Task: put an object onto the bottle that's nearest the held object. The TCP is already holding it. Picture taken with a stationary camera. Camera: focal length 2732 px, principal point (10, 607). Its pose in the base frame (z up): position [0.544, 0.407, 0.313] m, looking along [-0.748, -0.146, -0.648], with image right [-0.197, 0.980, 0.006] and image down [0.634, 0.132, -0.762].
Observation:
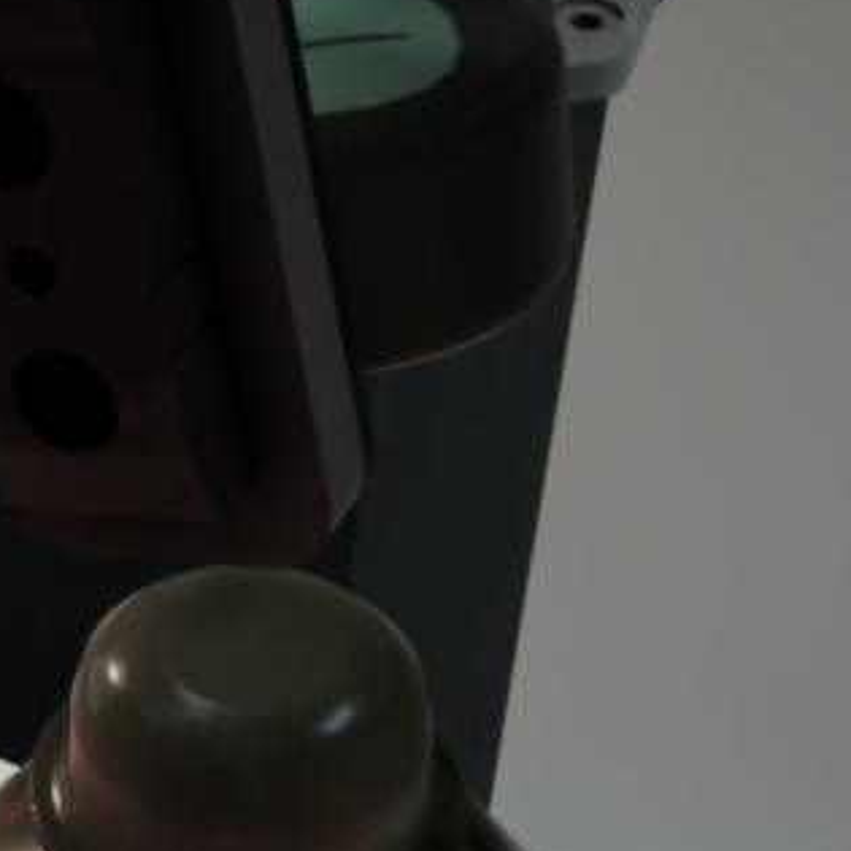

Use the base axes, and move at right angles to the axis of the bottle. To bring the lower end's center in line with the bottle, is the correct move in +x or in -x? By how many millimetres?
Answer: -x, 2.0 mm
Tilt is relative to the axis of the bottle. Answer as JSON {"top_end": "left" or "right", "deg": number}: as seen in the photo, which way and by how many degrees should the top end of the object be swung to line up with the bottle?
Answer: {"top_end": "right", "deg": 8}
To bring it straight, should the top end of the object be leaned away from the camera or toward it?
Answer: Lean it 5 degrees toward the camera.
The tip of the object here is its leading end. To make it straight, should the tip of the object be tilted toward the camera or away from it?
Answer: The tip should be tilted 5° away from the camera.
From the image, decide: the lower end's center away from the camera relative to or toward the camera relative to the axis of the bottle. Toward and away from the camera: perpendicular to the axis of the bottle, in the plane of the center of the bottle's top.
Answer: toward
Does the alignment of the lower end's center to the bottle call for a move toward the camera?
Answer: no
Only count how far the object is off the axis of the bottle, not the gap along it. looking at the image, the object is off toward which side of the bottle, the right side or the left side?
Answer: the right side
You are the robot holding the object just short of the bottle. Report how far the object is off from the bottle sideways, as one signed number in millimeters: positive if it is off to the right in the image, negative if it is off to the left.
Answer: +2.8 mm
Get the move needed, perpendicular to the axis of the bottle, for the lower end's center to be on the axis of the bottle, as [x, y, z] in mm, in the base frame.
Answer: [-2.0, -3.0, 0.0]
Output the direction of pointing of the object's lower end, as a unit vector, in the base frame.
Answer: [0.08, 0.15, -0.99]
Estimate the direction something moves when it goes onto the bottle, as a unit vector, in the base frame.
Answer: [0.00, 0.00, -1.00]
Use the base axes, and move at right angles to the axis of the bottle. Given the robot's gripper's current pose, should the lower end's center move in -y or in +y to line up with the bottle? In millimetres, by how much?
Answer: -y, 3.0 mm
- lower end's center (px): (332, 275)
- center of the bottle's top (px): (255, 645)
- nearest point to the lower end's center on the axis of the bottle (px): (289, 252)
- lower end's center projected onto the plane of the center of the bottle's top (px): (294, 669)
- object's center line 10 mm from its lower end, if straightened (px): (346, 135)
